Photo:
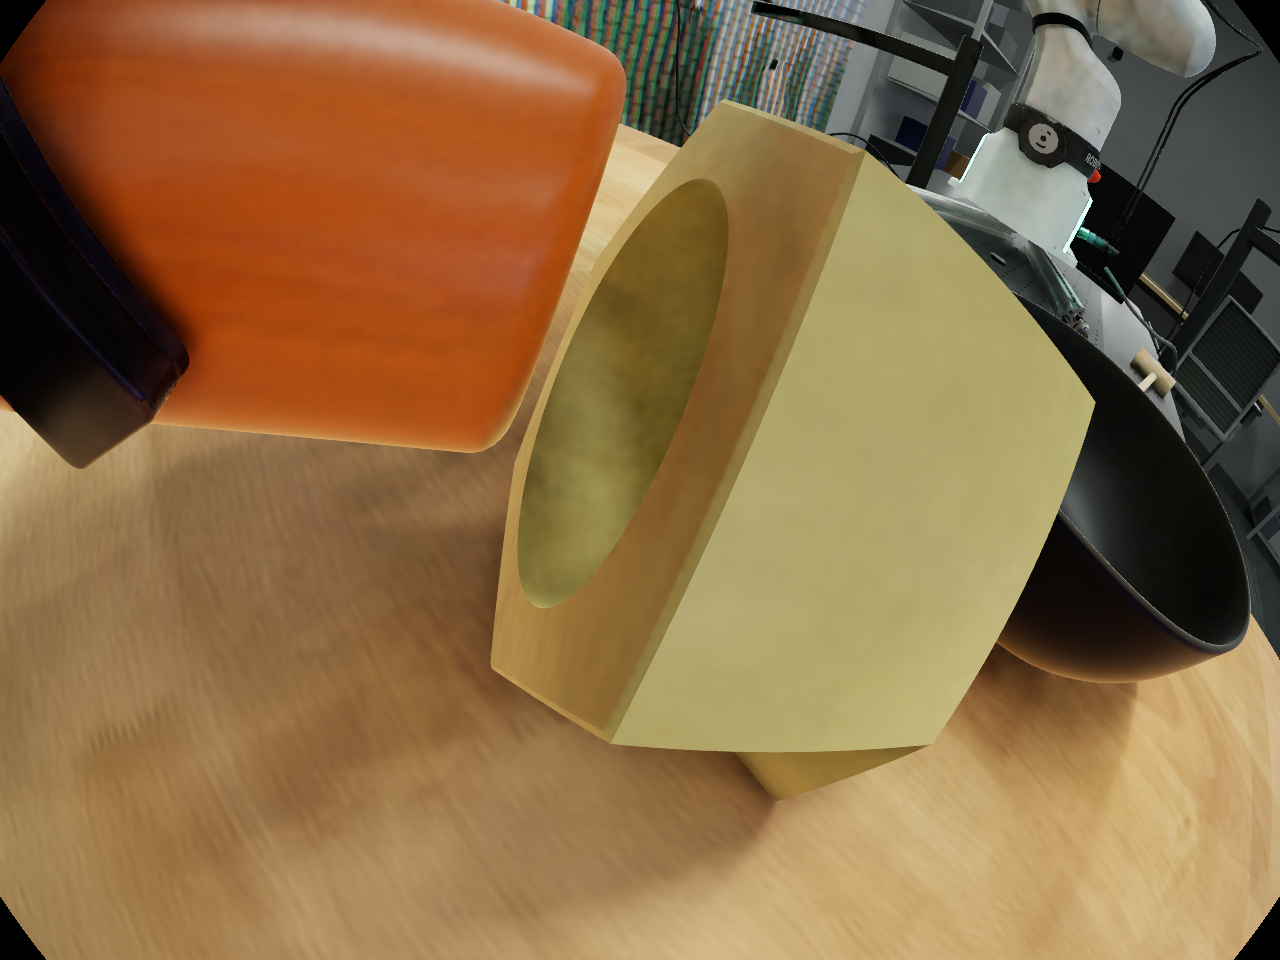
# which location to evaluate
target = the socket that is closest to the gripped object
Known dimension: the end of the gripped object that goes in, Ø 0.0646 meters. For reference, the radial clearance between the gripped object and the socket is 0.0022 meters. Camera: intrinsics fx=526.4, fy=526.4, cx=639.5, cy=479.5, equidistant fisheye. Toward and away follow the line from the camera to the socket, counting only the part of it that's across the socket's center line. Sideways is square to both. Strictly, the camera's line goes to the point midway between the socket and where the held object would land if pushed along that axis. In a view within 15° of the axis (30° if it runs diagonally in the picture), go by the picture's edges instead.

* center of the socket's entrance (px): [595, 382]
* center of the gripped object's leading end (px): [555, 255]
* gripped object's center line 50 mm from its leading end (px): [228, 183]
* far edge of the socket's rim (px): [564, 354]
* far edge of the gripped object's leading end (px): [540, 265]
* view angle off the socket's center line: 76°
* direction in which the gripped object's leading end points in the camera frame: [0.91, 0.22, 0.34]
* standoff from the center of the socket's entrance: 14 mm
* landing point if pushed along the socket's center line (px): [643, 294]

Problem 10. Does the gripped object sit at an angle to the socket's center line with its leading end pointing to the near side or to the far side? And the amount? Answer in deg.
near side, 1°

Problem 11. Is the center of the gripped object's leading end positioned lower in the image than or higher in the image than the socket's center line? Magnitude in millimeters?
higher, 15 mm

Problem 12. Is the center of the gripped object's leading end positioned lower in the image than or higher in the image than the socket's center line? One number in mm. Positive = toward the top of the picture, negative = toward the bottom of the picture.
15

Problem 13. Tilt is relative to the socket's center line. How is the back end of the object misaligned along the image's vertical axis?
Tilted down

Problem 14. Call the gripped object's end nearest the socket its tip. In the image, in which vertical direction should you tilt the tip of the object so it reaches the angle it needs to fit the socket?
Down

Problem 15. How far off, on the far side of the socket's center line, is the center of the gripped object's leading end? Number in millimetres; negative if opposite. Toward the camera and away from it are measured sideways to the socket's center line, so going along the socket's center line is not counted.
-5

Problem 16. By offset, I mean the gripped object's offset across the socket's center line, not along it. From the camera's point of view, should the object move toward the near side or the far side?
Toward the far side.
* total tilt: 6°
